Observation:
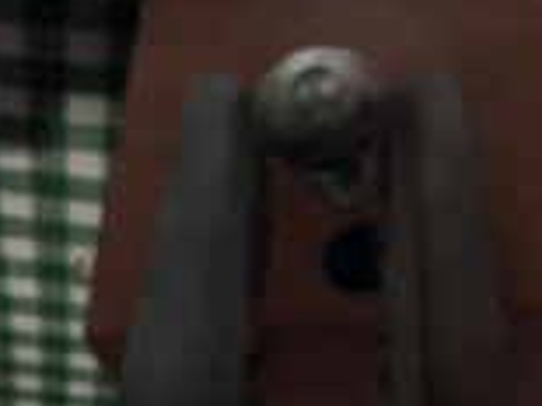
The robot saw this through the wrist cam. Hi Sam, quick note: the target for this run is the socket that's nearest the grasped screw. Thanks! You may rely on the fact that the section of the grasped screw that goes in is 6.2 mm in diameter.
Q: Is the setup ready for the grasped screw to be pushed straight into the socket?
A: Not yet. Swing the grasped screw's rear end 9° further from the camera, pivoting on its leading end. Then slide it straight in.
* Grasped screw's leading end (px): [340, 176]
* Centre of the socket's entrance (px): [362, 258]
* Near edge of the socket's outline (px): [369, 289]
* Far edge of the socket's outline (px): [355, 228]
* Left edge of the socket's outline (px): [325, 266]
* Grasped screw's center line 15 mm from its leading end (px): [316, 91]
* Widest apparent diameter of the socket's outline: 75 px
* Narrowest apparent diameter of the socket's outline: 61 px
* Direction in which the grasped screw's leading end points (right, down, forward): [0.13, 0.49, 0.86]
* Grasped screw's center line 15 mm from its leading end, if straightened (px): [317, 70]
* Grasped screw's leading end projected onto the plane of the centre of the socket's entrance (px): [360, 259]
